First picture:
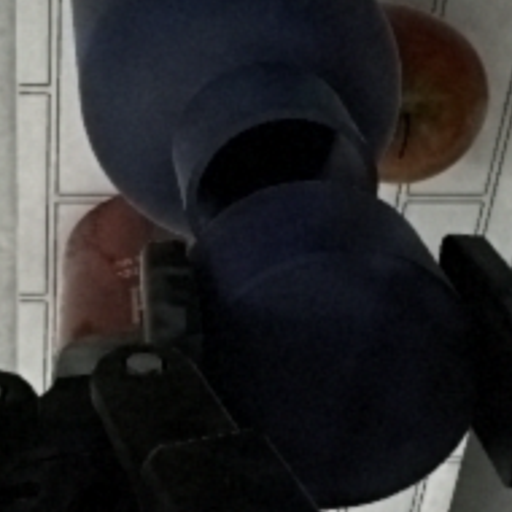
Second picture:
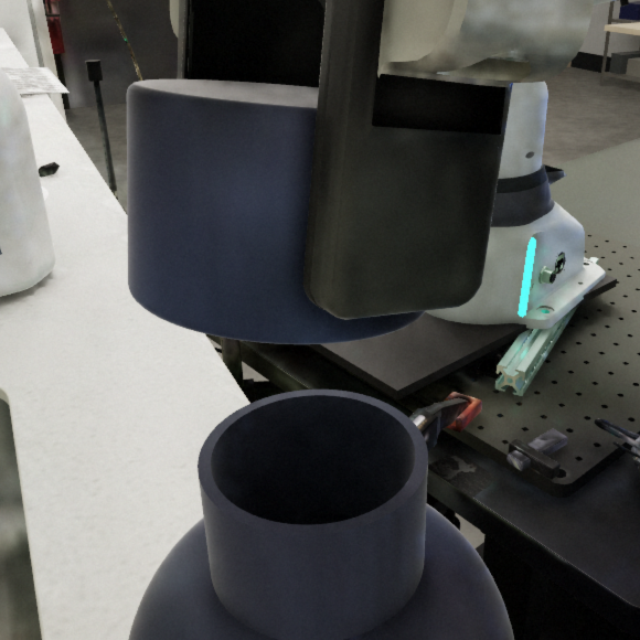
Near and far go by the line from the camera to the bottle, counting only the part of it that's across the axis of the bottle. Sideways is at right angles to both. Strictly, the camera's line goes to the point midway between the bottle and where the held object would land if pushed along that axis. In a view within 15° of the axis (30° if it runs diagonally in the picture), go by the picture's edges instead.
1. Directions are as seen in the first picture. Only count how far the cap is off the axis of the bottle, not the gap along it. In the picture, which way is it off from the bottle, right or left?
left
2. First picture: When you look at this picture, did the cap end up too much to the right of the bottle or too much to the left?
left
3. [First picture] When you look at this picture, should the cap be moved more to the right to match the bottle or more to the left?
right
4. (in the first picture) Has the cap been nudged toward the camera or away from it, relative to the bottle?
Away from it
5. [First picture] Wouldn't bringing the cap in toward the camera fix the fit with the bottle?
Yes
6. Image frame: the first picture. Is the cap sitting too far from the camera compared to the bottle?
Yes
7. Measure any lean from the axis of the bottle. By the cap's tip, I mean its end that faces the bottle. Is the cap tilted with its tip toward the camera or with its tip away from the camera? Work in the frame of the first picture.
It's tilted 9° with its tip away from the camera.
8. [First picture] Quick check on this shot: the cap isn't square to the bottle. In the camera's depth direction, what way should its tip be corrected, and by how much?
Toward the camera, 9°
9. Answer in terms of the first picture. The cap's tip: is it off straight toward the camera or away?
Away, by 9°.
